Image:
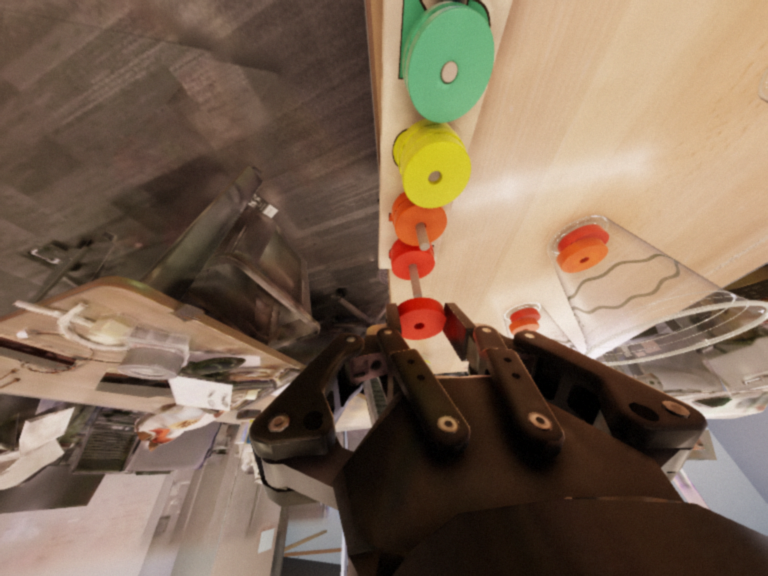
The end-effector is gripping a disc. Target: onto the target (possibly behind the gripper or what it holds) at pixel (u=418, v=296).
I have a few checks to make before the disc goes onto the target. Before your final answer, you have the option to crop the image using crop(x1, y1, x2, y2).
crop(360, 260, 460, 360)
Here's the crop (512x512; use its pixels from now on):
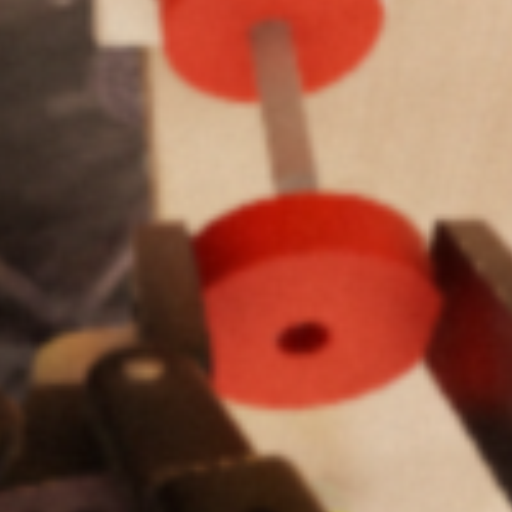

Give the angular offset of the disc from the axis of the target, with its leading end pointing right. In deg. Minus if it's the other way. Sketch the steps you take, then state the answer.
Leading end at (296, 277)
10 mm back along its center line: (307, 336)
If it were straight, that would be at (307, 340)
The difference has a component of 1.2 px right
At about 7.49 px/mm, that's 1.2 / 7.49 = 0.2 mm
Its back end leans asin(0.2 / 10) = 1° that way, so its leading end points left
Answer: -1

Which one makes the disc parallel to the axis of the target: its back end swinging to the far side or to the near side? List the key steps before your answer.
If it were straight, the disc would be seen about 60° from end-on
It's seen about 53° from end-on
Its back end leans 60 - 53 = 7° to the near side, so its leading end points to the far side
Answer: Far side

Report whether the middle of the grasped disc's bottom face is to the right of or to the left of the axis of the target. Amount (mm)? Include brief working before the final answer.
Leading end at (296, 277), target at (297, 188)
Gap along the axis ≈ 16.4 mm
Pushed straight on, it lands at (280, 182)
Its miss has a component of 15.6 px left
Scale that way ≈ 6.77 px/mm
Offset = 15.6 / 6.77 = 2.3 mm
Answer: 2.3 mm left

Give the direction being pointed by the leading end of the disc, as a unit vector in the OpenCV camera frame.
[-0.05, -0.72, 0.70]

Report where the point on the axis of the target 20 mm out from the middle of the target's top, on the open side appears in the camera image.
(318, 305)

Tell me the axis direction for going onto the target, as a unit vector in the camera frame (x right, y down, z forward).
[-0.06, -0.79, 0.61]

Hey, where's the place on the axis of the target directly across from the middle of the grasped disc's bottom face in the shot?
(314, 282)

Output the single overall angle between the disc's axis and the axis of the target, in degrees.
7
